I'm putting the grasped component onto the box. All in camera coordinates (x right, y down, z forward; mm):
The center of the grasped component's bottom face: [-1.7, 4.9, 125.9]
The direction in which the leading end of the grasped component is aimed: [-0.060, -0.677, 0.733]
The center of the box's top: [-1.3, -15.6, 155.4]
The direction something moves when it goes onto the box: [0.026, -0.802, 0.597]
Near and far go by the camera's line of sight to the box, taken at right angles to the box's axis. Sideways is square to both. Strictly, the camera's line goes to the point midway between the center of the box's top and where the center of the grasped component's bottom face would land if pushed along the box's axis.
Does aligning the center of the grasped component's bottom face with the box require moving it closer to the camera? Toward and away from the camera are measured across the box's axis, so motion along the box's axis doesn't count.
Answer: No
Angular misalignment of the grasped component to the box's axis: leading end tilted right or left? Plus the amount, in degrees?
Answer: Left, 5 degrees
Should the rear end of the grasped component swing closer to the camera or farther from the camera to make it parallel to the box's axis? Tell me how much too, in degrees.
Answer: Farther, 11 degrees
